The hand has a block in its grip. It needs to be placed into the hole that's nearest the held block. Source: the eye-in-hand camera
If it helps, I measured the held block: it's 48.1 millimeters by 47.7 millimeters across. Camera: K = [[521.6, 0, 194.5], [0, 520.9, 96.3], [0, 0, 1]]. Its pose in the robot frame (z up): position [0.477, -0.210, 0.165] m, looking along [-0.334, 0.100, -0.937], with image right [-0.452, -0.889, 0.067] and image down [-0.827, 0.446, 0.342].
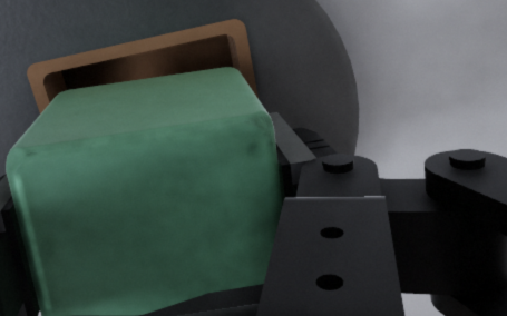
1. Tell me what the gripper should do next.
Swing the block's back end 6 degrees further from the camera, pivoting on its leading end. Roll it 4 degrees anticlockwise, as seen from its back end. Move the block 3.3 mm nearer to the camera. Then guide it straight in.

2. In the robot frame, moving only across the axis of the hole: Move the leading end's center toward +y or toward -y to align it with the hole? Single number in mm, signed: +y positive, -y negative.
-1.2

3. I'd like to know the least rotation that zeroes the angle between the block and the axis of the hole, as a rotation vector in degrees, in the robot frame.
[-2, -6, 0]

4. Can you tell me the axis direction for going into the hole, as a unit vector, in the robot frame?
[0.00, 0.00, -1.00]

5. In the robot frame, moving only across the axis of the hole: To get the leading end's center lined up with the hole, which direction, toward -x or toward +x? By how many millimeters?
3.1 mm +x
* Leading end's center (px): [161, 162]
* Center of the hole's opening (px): [159, 141]
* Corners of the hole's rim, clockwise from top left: [40, 75], [233, 32], [265, 200], [94, 237]
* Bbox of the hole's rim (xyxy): [40, 32, 265, 237]
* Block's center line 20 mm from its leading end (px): [160, 193]
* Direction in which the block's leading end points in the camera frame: [-0.05, -0.24, 0.97]
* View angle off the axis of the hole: 25 degrees

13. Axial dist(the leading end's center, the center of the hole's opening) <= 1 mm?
No
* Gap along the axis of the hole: 6.2 mm
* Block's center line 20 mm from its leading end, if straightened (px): [161, 201]
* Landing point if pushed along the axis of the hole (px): [161, 152]
